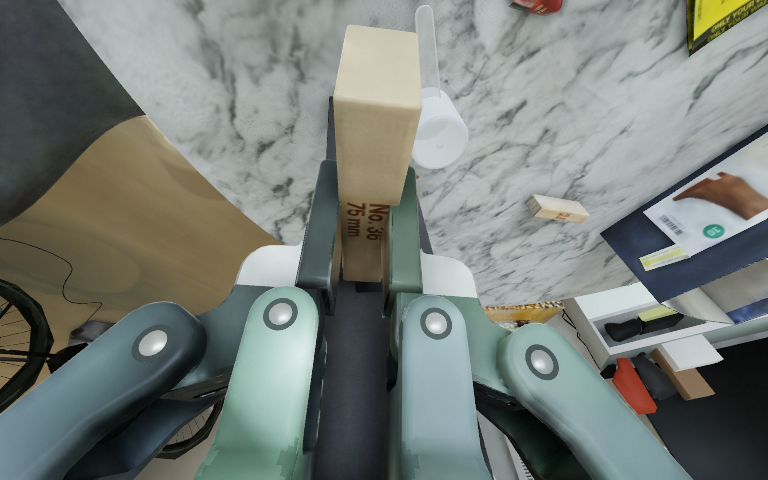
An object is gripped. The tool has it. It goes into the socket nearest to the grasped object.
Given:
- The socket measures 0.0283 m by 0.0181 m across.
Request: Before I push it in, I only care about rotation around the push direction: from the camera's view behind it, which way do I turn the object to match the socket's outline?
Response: Counterclockwise
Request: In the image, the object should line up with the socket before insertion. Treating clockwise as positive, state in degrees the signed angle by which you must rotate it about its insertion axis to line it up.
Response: -6°
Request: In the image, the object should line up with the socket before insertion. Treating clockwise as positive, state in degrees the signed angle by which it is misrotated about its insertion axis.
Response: +6°
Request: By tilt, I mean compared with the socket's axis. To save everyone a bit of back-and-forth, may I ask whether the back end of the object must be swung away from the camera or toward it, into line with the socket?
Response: Away
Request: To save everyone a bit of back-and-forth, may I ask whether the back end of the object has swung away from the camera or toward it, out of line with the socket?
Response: Toward
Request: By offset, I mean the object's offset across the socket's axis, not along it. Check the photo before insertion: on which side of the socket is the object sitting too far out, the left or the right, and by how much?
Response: The left, 5 mm
